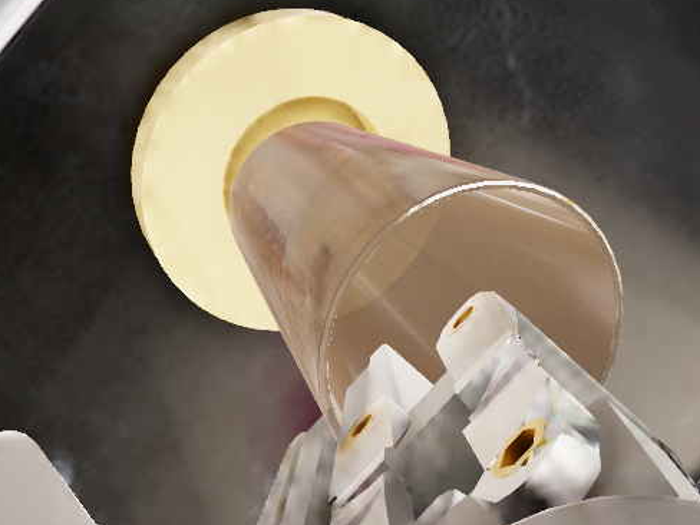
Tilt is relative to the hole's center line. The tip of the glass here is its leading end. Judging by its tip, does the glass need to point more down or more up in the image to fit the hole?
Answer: up
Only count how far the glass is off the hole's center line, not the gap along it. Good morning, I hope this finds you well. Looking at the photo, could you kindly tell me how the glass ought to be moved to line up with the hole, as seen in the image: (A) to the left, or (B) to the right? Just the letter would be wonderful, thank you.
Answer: B
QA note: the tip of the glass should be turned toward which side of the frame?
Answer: Left
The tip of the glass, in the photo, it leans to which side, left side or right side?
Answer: right
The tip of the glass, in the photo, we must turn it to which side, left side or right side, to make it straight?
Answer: left
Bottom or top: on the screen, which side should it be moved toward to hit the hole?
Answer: top
